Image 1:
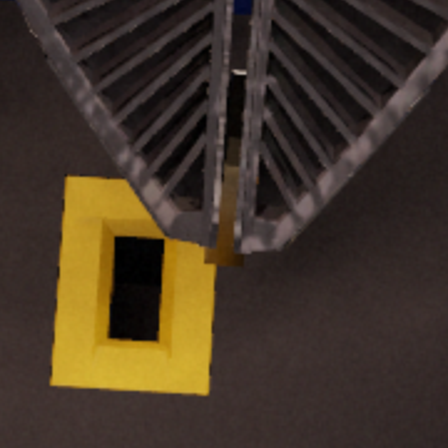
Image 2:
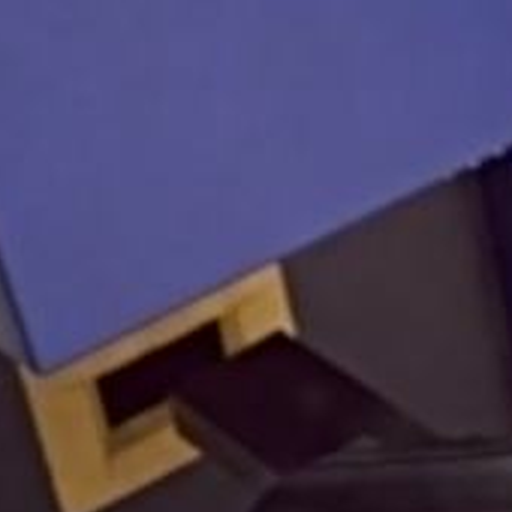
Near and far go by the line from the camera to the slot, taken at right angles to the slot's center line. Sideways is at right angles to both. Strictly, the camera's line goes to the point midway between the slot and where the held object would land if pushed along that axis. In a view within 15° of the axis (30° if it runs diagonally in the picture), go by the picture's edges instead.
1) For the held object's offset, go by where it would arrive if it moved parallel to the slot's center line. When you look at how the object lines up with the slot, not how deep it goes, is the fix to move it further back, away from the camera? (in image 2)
Yes

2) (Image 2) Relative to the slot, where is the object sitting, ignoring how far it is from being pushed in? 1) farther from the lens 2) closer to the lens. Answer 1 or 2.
2

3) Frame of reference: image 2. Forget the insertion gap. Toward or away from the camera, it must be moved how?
Away from the camera

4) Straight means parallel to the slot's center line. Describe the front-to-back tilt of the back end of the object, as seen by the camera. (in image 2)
Leaning away from the camera

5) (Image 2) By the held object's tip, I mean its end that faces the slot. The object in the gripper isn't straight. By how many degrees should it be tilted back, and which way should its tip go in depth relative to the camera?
2°, tip away from the camera

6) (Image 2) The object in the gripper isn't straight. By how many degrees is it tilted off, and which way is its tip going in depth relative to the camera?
2°, tip toward the camera

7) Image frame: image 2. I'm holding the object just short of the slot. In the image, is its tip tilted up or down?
Down

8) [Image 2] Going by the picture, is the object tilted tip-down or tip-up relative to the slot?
tip-down

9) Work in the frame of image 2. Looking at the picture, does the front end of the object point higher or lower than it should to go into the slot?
lower

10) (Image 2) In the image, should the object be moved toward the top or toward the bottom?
Bottom
